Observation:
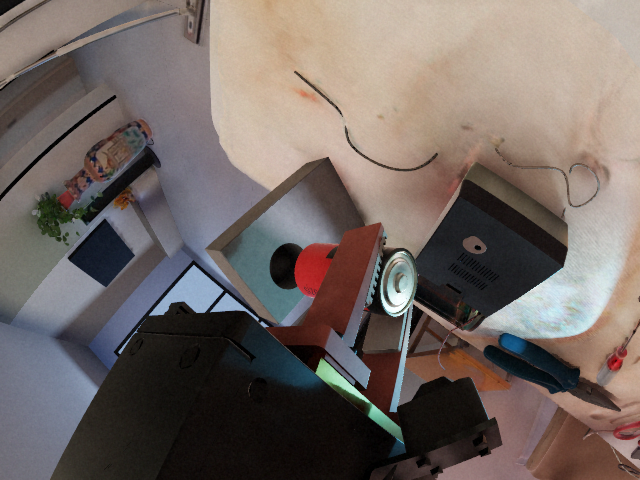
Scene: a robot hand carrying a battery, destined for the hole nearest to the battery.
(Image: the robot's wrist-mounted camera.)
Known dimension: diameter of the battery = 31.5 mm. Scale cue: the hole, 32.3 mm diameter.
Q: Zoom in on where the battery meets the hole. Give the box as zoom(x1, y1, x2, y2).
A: zoom(250, 180, 490, 420)
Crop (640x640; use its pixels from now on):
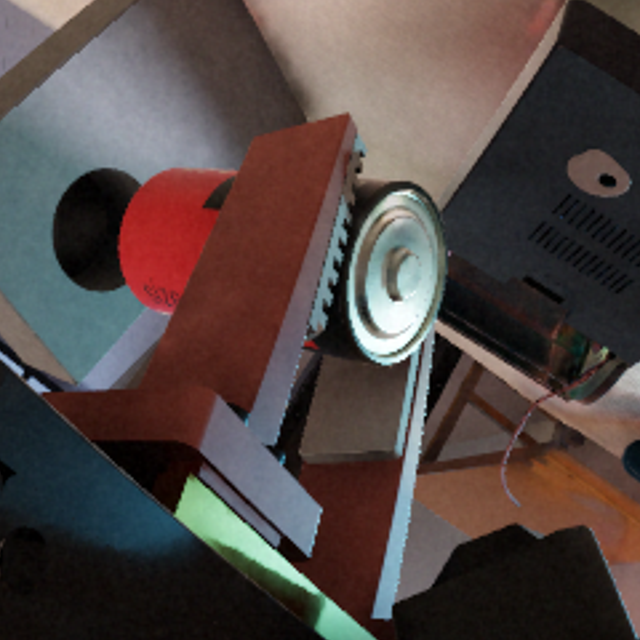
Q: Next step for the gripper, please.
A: Shift the battery 9 mm away from the camera. Then slide it straight in.
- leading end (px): (176, 240)
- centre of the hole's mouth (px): (105, 230)
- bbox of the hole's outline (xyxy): [52, 168, 155, 292]
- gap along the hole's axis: 40 mm
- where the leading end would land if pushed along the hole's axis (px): (75, 225)
